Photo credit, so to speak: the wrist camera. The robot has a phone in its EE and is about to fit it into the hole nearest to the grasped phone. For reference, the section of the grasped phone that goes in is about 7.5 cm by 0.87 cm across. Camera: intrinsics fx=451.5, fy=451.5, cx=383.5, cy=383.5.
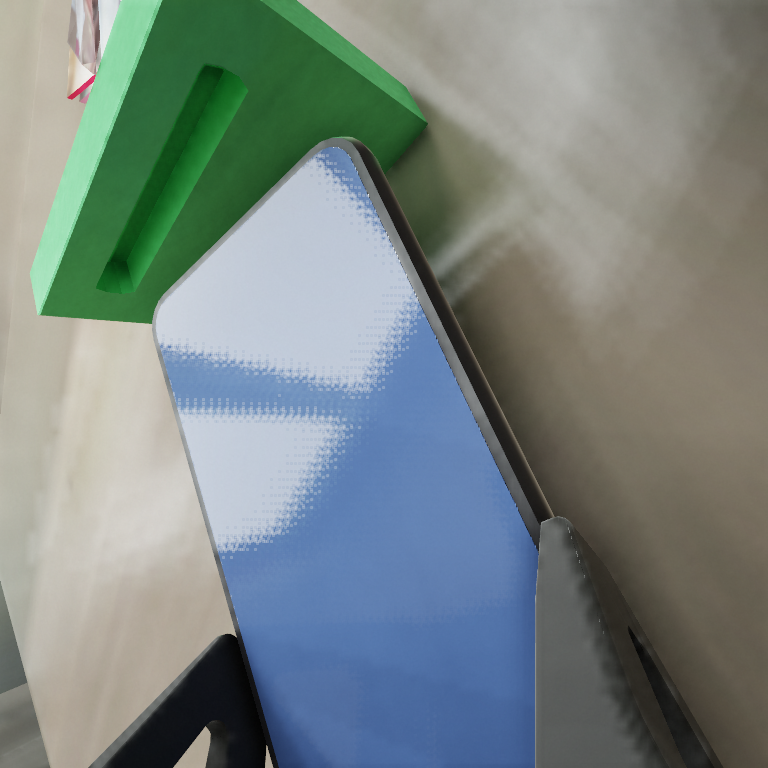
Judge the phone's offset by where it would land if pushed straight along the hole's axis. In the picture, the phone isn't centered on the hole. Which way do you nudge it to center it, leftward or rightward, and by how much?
Leftward, 16.3 mm
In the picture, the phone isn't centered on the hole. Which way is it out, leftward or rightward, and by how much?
Rightward, 16.3 mm
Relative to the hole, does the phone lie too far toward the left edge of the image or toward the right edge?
It lies too far toward the right edge.
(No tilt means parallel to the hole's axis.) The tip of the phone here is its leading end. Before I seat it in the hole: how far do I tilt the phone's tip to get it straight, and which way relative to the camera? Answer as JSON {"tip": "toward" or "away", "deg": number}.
{"tip": "away", "deg": 2}
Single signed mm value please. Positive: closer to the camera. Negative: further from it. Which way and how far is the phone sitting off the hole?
6.2
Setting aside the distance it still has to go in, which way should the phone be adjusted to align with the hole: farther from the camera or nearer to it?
Farther
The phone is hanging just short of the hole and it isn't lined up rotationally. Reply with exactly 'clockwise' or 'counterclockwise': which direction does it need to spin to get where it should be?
counterclockwise
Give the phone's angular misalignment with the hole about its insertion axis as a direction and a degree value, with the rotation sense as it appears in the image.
clockwise 10 deg
